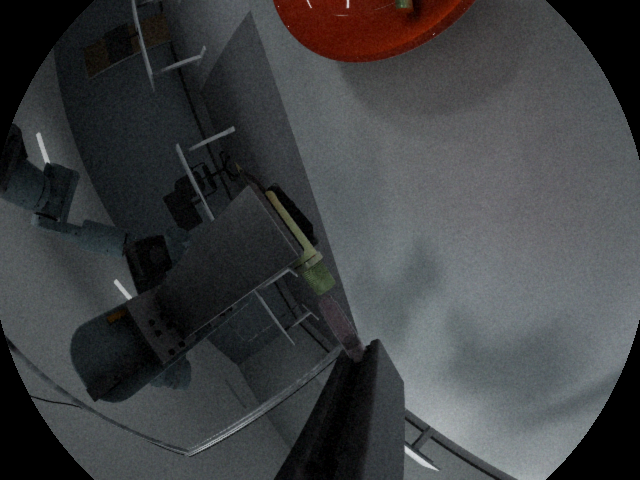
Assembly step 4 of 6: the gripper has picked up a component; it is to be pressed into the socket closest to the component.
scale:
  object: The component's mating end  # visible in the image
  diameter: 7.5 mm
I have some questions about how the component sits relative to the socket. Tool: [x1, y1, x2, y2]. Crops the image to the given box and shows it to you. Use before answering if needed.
[260, 260, 380, 380]
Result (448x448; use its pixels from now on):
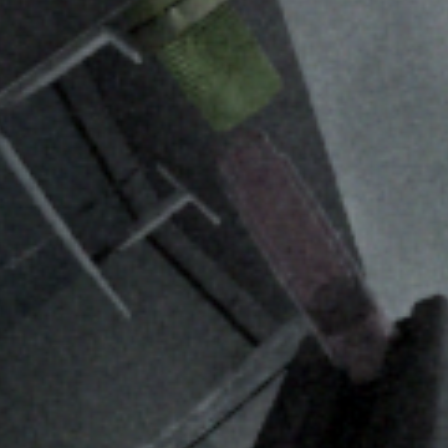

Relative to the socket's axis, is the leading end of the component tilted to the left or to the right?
Right

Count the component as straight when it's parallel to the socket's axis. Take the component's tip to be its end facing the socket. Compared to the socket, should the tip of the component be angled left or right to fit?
Left.

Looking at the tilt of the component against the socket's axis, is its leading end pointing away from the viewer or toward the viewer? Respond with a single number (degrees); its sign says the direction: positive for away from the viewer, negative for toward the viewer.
-3

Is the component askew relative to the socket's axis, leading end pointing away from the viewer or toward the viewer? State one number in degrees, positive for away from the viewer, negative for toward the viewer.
-3
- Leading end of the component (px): [238, 145]
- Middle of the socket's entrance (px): [249, 106]
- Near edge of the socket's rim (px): [254, 112]
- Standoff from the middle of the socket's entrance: 2.6 mm
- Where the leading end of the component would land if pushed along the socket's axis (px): [223, 124]
